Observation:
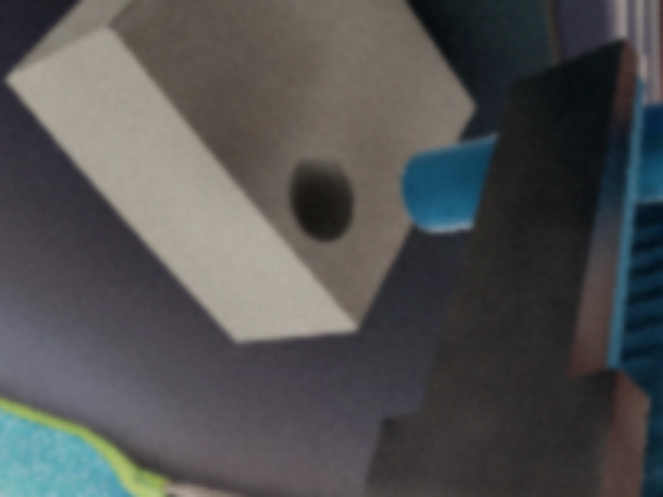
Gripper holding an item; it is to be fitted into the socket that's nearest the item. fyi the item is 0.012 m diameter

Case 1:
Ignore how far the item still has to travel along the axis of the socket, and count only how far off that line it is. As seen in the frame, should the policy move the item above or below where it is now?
Above

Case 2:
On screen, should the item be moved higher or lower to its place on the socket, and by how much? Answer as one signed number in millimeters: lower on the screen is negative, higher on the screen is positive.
+3 mm

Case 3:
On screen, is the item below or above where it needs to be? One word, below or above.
below
